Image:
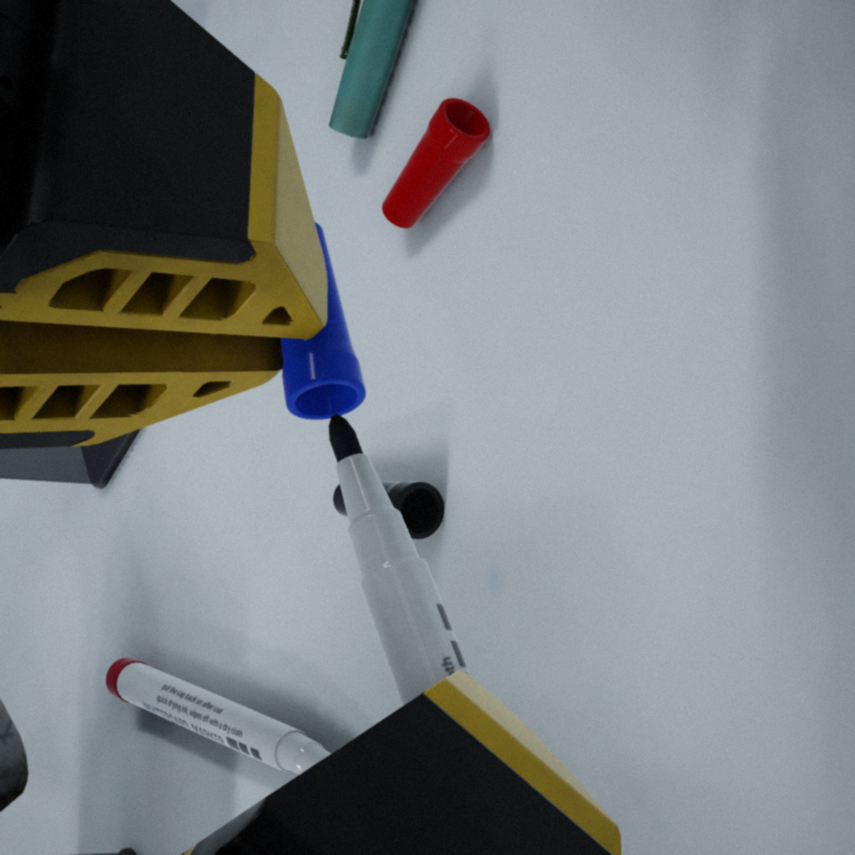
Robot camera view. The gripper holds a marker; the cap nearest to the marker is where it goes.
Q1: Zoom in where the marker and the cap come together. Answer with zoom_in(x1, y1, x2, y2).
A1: zoom_in(200, 350, 450, 600)
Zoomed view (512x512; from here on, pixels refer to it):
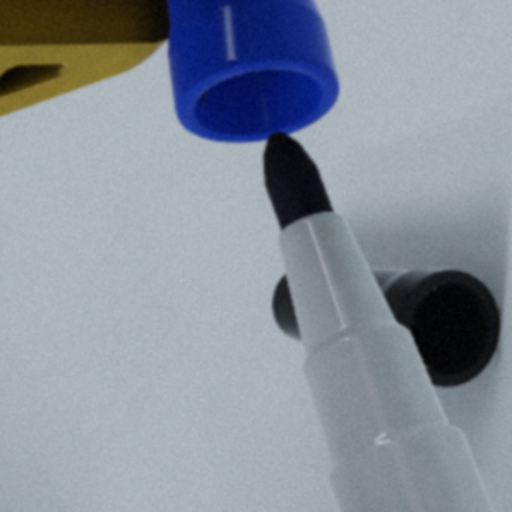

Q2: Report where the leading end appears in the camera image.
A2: (275, 134)

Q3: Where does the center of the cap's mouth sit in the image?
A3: (258, 103)

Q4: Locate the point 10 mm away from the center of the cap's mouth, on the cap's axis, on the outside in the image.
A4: (277, 208)

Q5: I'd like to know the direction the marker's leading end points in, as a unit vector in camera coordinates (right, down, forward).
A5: [-0.34, -0.88, 0.34]

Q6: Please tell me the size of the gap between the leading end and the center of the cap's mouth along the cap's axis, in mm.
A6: 5.2

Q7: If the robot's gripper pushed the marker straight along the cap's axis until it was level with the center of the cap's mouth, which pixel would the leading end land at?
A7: (265, 79)

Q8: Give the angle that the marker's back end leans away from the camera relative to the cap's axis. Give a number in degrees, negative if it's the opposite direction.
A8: 7

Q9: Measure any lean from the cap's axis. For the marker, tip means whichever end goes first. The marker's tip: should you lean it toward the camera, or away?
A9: away

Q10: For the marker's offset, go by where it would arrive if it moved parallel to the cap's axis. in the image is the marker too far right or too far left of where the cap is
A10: too far right

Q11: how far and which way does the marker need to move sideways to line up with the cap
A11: 0.9 mm left

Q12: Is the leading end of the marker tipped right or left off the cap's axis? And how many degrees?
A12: 9° left

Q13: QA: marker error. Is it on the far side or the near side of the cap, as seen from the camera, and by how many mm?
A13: Near side, 3.8 mm

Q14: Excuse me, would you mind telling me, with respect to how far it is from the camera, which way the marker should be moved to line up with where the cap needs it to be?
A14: Farther from the camera
